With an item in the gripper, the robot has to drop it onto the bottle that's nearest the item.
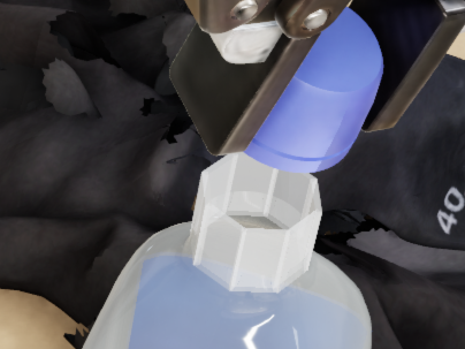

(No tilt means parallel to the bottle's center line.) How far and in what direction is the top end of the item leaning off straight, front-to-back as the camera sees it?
4° toward the camera
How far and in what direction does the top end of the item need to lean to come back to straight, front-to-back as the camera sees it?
4° away from the camera
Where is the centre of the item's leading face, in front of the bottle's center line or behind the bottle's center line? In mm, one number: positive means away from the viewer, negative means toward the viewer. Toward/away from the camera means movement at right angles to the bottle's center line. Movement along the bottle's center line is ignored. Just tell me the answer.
-3.7
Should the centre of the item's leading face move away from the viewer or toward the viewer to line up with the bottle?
away
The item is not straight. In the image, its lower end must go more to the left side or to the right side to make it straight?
right
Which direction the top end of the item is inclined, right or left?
It is inclined to the right.
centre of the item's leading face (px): (279, 112)
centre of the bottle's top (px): (262, 192)
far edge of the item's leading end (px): (292, 58)
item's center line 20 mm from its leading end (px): (318, 46)
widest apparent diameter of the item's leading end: 159 px
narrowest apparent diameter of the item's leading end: 110 px
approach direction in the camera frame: [-0.19, 0.74, 0.65]
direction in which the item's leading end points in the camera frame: [-0.40, 0.62, 0.68]
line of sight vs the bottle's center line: 48°
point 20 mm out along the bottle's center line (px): (278, 119)
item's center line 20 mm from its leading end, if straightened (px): (296, 34)
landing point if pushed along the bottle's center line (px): (258, 203)
